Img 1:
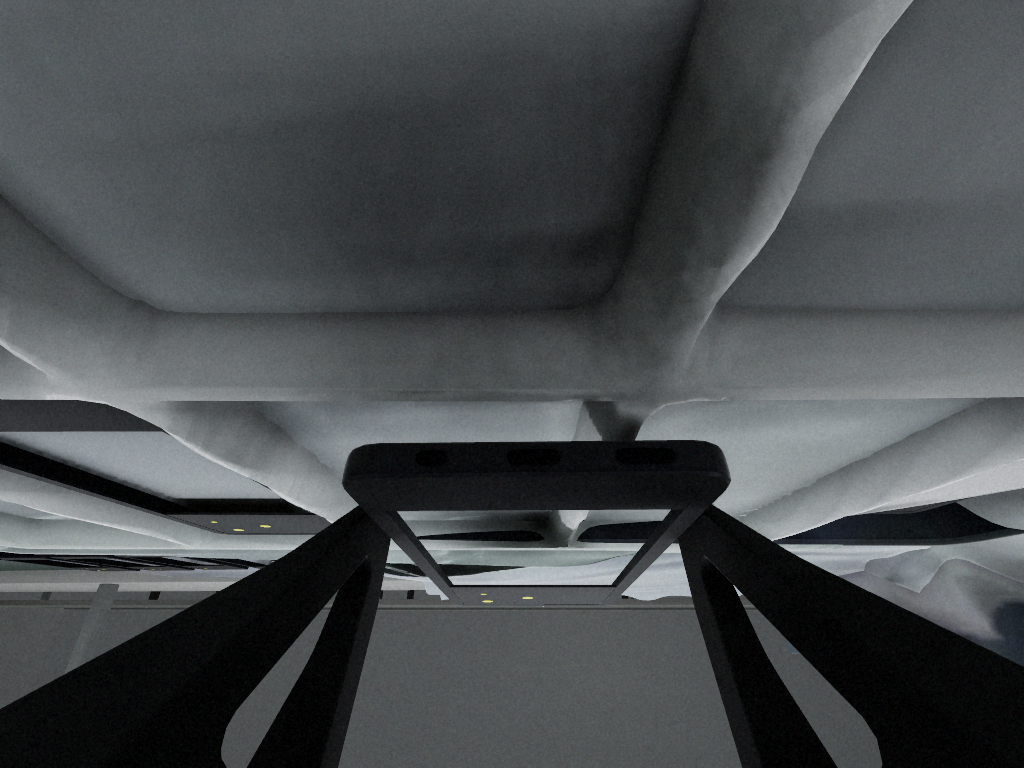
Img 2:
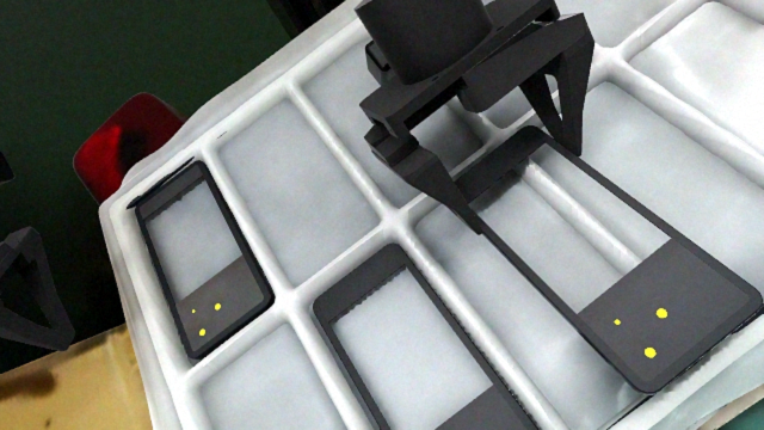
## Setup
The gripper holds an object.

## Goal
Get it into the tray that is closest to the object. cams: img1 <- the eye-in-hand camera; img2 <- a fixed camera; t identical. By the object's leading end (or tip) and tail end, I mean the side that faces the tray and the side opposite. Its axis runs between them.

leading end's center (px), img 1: (532, 548)
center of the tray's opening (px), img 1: (446, 509)
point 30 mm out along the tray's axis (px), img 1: (439, 605)
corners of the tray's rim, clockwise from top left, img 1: (115, 400), (637, 398), (560, 546), (382, 546)
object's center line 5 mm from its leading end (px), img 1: (532, 564)
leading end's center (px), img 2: (578, 240)
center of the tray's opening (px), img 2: (534, 274)
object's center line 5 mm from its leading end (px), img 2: (578, 237)
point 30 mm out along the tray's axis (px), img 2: (533, 258)
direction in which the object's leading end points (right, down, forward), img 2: [0.35, 0.47, 0.81]
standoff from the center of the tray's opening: 12 mm
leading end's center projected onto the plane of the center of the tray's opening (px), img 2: (576, 247)
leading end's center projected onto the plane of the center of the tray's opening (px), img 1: (531, 511)

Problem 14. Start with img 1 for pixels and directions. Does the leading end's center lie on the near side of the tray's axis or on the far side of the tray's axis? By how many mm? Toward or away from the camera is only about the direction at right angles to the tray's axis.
far side, 1 mm

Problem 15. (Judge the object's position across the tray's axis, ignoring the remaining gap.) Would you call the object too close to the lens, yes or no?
No

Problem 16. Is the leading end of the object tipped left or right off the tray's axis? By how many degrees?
0 deg

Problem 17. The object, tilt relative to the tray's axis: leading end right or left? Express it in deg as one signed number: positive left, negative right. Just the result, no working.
0

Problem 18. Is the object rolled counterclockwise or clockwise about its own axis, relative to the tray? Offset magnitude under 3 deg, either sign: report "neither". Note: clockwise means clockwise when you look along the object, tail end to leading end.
neither

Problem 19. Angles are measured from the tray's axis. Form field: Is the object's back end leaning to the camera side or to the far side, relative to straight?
The back end leans 6° to the camera side.

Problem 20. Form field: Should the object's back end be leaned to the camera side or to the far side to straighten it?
The back end should be leaned 6° to the far side.

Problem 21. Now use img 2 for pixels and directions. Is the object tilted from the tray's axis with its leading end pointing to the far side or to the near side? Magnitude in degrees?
near side, 4 deg

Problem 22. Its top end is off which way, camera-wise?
Away from the camera.

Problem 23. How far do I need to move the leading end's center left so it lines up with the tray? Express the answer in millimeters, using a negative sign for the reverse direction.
23

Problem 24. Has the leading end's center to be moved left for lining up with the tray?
yes
